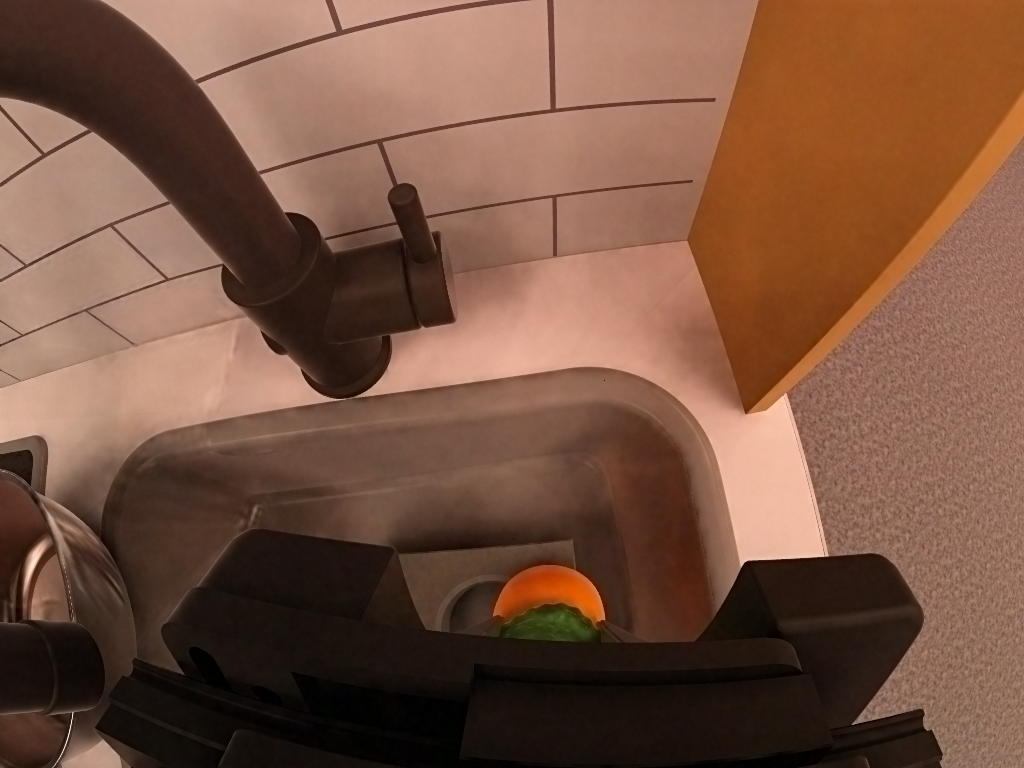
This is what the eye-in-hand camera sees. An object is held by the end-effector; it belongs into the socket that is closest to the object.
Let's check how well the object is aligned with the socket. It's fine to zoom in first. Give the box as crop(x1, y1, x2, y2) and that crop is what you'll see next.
crop(340, 388, 720, 768)
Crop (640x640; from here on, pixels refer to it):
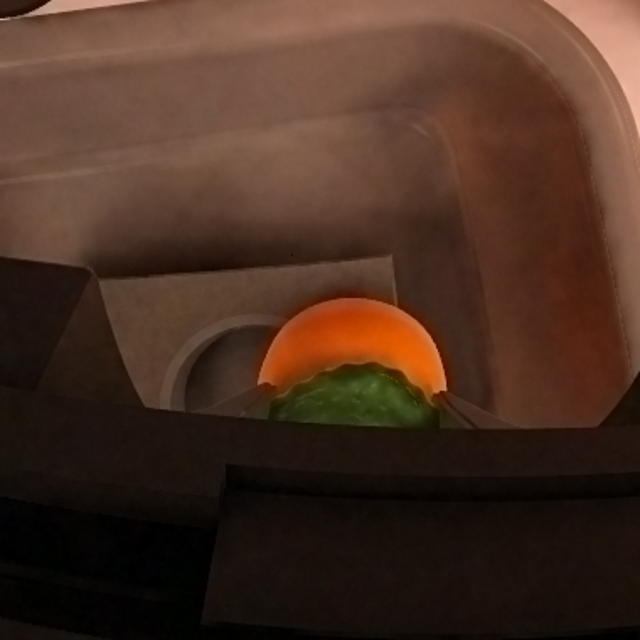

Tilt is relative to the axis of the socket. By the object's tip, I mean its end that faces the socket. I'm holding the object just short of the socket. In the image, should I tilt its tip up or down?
Down

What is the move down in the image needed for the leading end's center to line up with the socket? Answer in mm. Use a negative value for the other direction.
7

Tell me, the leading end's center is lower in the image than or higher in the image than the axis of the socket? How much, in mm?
higher, 7 mm

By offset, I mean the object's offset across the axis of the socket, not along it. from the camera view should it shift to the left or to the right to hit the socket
to the left

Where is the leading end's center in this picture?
(353, 379)

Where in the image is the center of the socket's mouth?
(256, 409)

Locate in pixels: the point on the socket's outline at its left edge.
(169, 407)

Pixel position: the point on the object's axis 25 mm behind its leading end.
(349, 421)

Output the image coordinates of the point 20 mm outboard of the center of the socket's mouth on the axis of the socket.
(245, 419)

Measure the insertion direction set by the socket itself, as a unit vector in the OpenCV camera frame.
[0.07, 0.36, 0.93]

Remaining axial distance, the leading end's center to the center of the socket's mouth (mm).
Unclear from nearly end-on: probably 0 to 17 mm. A look from the side would settle it.

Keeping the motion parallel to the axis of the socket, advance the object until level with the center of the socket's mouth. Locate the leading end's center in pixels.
(353, 377)

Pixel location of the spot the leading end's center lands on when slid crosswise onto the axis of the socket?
(252, 413)

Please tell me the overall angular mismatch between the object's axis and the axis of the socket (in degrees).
15°
